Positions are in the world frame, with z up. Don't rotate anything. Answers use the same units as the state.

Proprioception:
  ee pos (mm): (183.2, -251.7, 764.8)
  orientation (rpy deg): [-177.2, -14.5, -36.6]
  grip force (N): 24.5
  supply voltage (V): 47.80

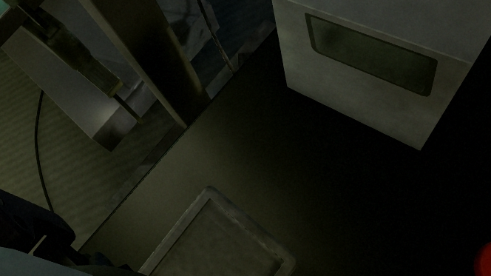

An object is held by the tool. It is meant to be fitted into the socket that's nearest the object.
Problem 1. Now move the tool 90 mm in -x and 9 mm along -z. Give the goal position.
(93.2, -251.7, 755.8)
